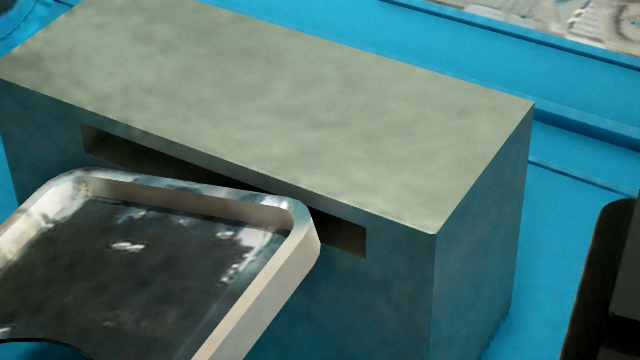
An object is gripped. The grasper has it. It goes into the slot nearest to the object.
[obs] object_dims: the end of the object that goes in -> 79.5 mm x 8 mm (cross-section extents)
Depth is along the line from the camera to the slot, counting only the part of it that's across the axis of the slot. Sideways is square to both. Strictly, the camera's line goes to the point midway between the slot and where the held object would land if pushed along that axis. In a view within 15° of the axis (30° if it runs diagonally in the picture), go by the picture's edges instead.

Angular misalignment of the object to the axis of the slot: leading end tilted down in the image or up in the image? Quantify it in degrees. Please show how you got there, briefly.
Leading end at [192, 194]
50 mm back along its center line: [58, 343]
If it were straight, that would be at [52, 331]
The difference has a component of 12.9 px down in the image
At about 4.83 px/mm, that's 12.9 / 4.83 = 2.7 mm
Its rear end leans asin(2.7 / 50) = 3° that way, so its leading end points up in the image
Final answer: Up, 3°
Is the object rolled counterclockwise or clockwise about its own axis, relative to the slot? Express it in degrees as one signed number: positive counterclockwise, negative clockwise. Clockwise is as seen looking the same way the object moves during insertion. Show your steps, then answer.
Across its leading end, its midline runs from [187, 181] to [198, 207]
Matched to the slot, that would run from [190, 182] to [195, 206]
So it's rolled about 13° counterclockwise
Final answer: 13
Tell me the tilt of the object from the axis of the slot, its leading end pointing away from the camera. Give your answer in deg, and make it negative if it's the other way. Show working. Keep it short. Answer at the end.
If it were straight, the object would be seen about 54° from end-on
It's seen about 57° from end-on
Its rear end leans 57 - 54 = 3° farther from the camera, so its leading end points closer to the camera
Final answer: -3
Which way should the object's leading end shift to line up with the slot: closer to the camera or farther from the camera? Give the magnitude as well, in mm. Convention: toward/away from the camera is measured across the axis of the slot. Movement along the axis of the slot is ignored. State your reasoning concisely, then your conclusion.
Leading end at [192, 194], slot at [215, 186]
Gap along the axis ≈ 4.2 mm
Pushed straight in, it lands at [202, 184]
Its miss has a component of 7.1 px farther from the camera
Scale that way ≈ 2.55 px/mm
Offset = 7.1 / 2.55 = 2.8 mm
Final answer: Closer, 2.8 mm
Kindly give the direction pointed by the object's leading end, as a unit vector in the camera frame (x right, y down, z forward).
[0.49, -0.61, 0.62]
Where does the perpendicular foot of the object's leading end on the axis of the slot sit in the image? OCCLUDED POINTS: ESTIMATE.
[205, 196]
